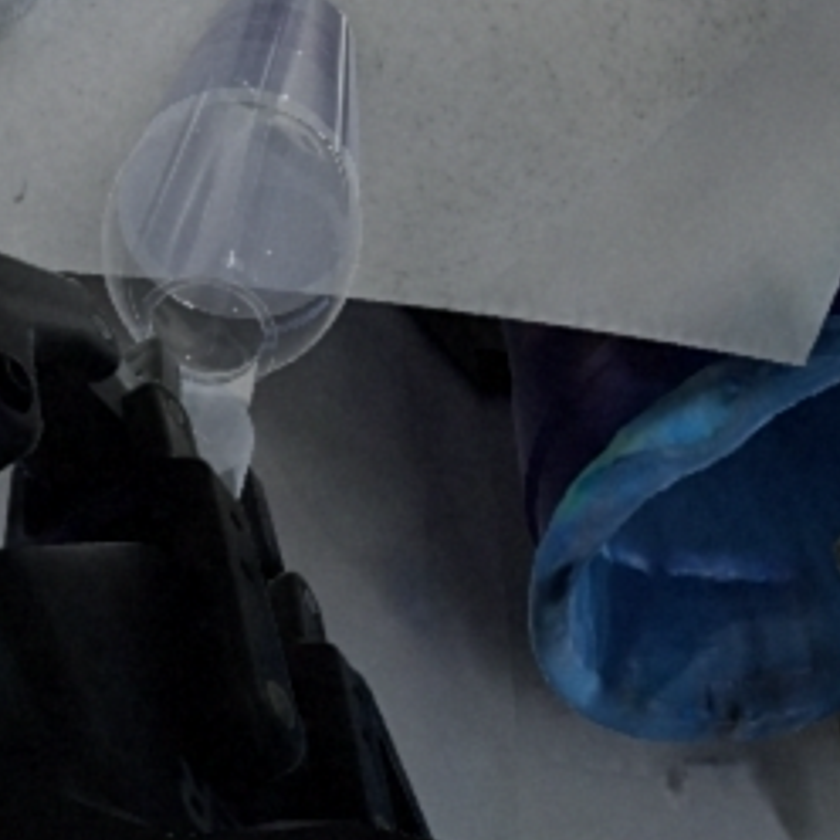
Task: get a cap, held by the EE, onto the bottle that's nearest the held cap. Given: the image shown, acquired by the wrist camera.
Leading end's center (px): (181, 431)
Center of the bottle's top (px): (204, 340)
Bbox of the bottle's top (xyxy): [134, 278, 276, 397]
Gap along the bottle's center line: 32.2 mm
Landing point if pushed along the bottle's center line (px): (205, 341)
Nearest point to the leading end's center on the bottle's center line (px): (180, 431)
